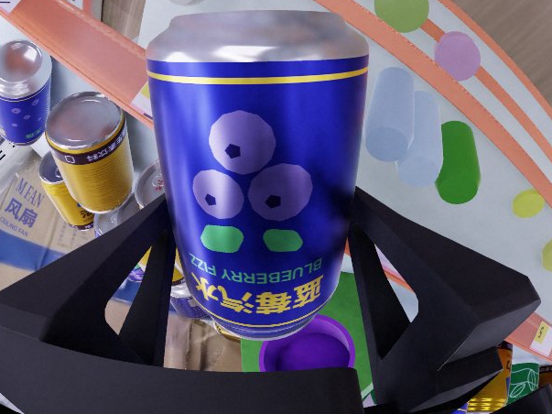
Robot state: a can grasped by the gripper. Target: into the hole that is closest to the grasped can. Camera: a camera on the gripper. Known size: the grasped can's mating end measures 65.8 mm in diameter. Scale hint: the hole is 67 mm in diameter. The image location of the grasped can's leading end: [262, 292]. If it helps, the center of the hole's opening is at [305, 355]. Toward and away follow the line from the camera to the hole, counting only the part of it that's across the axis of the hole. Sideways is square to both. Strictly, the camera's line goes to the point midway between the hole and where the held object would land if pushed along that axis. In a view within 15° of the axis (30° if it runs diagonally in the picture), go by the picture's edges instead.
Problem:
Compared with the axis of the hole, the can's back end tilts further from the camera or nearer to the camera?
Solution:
further
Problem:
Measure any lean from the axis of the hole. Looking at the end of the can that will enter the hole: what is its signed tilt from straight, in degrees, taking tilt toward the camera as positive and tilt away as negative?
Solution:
4°
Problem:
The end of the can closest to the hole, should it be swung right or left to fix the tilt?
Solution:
It should be swung right.
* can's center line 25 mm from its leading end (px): [261, 254]
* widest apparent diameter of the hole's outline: 87 px
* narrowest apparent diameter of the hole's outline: 77 px
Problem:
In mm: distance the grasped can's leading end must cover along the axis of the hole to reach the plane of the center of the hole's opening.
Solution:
Can't tell exactly at this size: roughly 102 to 128 mm. A closer look would help.
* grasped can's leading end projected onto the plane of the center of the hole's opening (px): [305, 356]
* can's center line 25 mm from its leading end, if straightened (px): [245, 264]
